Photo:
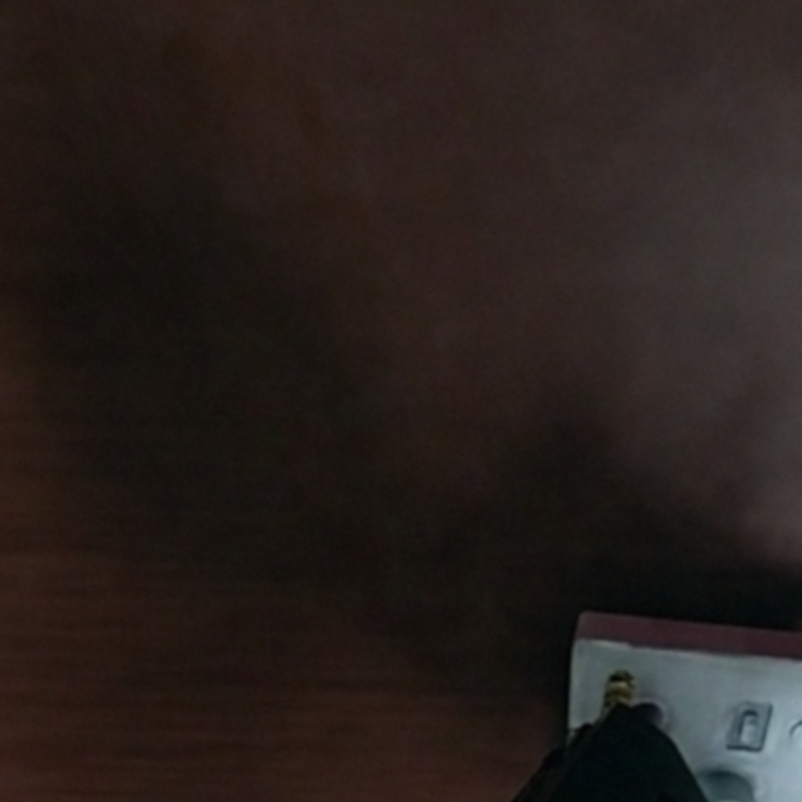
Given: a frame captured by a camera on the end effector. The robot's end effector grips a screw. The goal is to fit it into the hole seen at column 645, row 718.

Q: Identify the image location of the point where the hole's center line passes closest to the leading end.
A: [645, 721]
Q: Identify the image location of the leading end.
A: [621, 678]
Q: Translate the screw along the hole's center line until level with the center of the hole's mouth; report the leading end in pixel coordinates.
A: [621, 676]
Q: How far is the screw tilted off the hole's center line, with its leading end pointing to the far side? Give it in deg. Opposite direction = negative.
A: -5
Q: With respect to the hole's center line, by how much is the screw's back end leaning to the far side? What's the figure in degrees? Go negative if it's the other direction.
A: 5
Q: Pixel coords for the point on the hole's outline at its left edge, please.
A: [627, 718]
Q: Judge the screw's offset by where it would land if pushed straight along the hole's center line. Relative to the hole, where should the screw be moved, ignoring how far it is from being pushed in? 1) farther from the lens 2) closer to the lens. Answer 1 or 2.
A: 1
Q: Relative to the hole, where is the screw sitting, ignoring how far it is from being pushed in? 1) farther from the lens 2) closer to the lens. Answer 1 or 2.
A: 2
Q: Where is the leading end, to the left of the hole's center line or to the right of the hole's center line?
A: left
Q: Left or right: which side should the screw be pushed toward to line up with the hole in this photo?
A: right
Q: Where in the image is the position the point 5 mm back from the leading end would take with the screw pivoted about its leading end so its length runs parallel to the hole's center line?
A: [619, 693]
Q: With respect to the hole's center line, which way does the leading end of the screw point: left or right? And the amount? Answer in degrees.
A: 3° right
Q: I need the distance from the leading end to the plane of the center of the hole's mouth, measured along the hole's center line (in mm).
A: 0.8
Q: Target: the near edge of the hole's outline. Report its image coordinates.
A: [646, 703]
